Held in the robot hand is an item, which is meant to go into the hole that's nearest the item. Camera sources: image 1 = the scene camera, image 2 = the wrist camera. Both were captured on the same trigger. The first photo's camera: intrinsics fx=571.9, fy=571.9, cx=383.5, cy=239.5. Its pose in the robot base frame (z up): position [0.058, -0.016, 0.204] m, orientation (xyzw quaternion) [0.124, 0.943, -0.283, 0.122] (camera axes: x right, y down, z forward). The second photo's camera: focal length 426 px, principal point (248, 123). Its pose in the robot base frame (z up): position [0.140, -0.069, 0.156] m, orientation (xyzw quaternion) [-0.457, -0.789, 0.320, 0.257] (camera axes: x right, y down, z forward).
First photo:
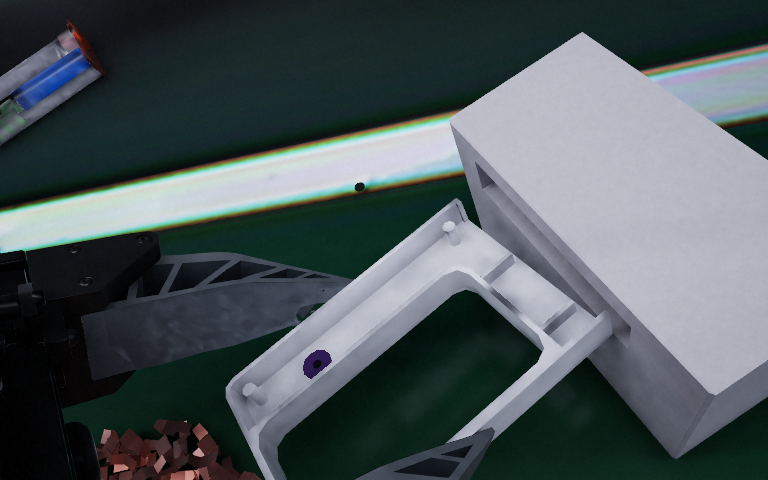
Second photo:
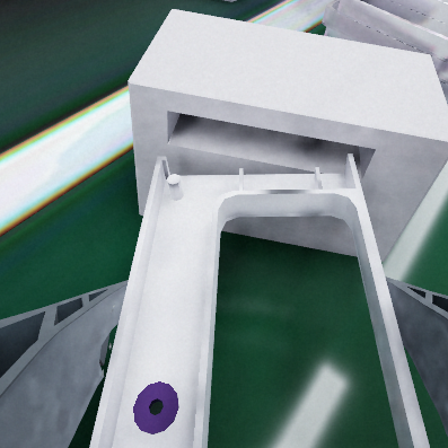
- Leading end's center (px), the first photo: (526, 258)
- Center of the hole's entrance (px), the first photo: (545, 247)
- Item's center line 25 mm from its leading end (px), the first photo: (463, 311)
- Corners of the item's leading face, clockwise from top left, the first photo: (456, 197), (609, 313), (612, 333), (464, 218)
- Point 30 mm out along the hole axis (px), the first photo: (458, 304)
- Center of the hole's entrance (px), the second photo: (267, 146)
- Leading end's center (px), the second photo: (254, 166)
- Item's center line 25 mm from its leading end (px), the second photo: (255, 228)
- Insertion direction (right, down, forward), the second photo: [0.14, -0.65, 0.75]
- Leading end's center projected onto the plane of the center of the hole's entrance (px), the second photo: (256, 155)
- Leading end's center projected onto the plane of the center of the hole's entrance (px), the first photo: (540, 249)
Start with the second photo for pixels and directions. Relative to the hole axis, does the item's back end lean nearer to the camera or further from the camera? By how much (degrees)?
1° nearer
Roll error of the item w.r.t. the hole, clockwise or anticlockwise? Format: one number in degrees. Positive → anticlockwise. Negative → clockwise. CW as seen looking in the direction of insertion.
8
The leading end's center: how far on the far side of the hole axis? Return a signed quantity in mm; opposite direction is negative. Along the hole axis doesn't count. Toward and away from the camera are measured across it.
5.2
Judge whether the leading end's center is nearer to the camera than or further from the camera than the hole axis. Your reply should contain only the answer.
Further
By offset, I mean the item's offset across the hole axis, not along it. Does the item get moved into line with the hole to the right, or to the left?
right
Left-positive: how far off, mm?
3.1 mm
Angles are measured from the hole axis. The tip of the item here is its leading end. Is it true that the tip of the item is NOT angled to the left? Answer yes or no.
no
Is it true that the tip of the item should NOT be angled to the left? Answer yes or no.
yes
